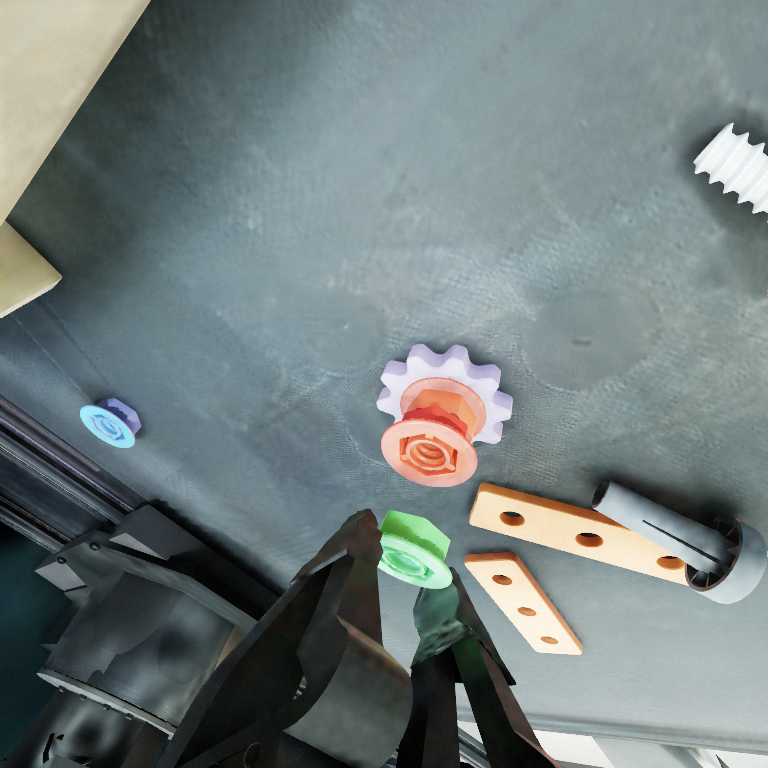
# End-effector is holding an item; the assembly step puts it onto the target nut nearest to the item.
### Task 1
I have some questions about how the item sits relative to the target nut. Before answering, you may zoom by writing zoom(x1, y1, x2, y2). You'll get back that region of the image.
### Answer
zoom(310, 360, 560, 610)
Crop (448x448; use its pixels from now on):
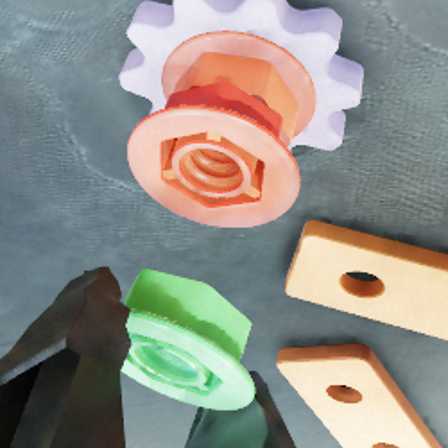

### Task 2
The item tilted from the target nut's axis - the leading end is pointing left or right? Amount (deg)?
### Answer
6 deg right

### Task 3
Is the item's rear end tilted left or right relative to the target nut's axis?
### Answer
Left

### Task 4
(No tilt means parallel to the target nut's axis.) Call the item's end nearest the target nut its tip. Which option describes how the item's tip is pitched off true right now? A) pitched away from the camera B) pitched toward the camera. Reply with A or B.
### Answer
B

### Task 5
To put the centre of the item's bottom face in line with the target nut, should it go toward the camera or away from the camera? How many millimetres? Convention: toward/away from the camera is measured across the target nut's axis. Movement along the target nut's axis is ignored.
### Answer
21 mm toward

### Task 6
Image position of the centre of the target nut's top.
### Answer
(210, 173)

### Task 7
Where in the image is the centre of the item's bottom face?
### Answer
(188, 306)

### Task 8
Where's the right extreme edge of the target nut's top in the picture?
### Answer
(297, 199)

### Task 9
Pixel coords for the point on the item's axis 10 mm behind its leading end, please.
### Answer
(170, 352)

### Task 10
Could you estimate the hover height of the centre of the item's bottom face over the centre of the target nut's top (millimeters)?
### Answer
17

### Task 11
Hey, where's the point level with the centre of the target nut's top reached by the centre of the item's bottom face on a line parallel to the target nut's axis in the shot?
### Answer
(206, 238)

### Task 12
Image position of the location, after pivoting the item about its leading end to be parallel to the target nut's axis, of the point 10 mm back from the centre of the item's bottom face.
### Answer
(176, 351)
